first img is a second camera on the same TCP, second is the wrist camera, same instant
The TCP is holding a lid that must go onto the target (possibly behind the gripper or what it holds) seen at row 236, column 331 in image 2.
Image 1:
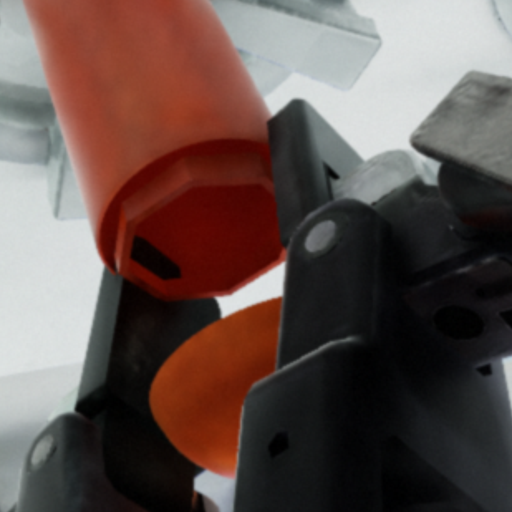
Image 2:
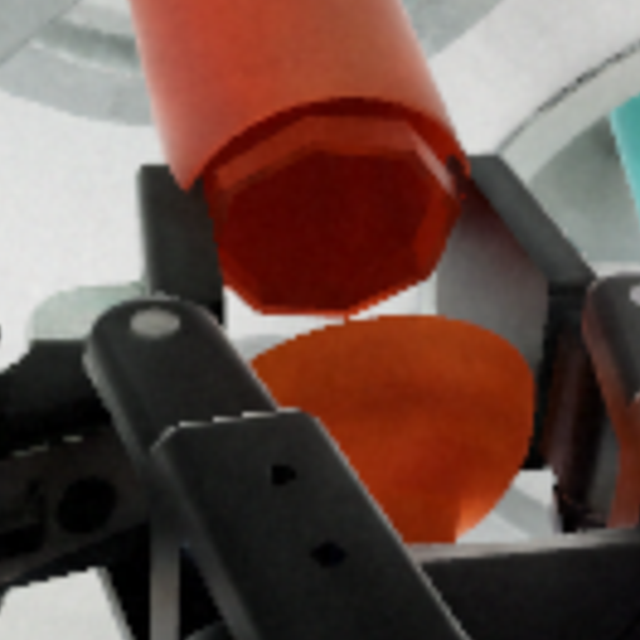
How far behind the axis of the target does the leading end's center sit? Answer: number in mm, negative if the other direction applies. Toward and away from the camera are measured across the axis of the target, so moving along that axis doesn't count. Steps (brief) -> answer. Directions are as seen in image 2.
Image 2: leading end at [366, 418], target at [331, 236]
Image 1: leading end at [272, 367], target at [211, 242]
Let g be the gap along the axis, d the offset away from image 2's camera, and s the offset to the right in image 2
s ≈ -0.1 mm
In image 2 it looks 19.1 mm out along the axis: 0.74 g + 0.67 d = 19.1
In image 1 it looks 2.8 mm across the axis (right is positive): 0.71 d + 0.7 s = 2.8
Solving: g = 22.2 mm, d = 4.0 mm
Answer: 4.0

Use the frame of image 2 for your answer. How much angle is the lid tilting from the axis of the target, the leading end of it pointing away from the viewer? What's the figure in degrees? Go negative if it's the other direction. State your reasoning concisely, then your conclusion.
If it were straight, the lid would be seen about 55° from end-on
It's seen about 56° from end-on
Its tail end leans 56 - 55 = 1° away from the viewer, so its leading end points toward the viewer
Answer: -1
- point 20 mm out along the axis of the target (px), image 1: [246, 350]
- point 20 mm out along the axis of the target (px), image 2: [359, 378]
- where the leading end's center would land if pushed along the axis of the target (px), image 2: [336, 259]
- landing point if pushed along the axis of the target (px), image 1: [232, 247]
